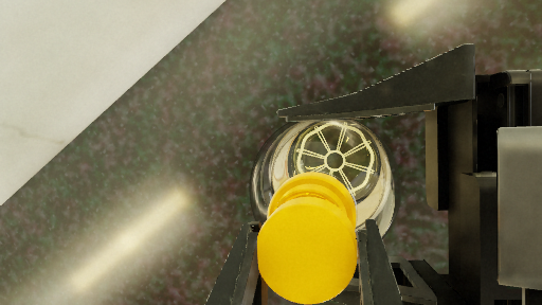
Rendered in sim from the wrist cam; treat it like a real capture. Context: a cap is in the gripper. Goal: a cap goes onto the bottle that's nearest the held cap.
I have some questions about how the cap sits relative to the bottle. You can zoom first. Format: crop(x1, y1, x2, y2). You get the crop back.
crop(260, 115, 450, 305)
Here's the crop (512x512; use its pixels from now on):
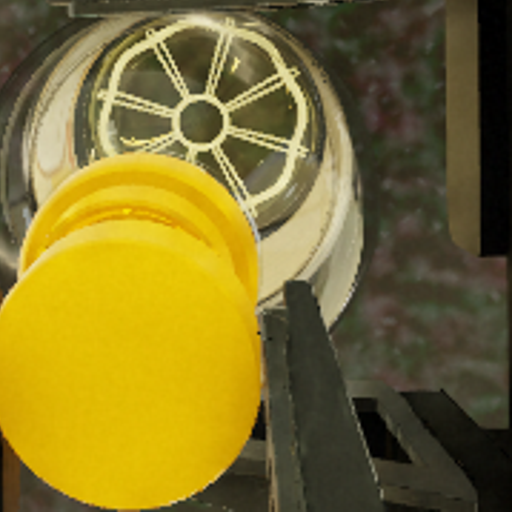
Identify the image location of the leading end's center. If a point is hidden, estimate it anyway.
(130, 346)
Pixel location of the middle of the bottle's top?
(127, 301)
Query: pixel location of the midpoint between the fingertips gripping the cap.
(132, 319)
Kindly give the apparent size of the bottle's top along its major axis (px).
209
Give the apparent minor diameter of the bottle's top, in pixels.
200
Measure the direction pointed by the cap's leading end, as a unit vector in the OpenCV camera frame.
[0.18, -0.04, 0.98]
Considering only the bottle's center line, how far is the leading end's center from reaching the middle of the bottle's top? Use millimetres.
Hard to tell from nearly end-on: probably 6 to 21 mm. A side view would help.
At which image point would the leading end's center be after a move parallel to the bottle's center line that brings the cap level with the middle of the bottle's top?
(136, 328)
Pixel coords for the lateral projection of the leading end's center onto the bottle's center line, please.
(120, 317)
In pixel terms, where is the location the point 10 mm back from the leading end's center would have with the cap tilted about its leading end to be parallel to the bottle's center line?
(122, 371)
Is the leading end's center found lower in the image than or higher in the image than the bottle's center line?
lower
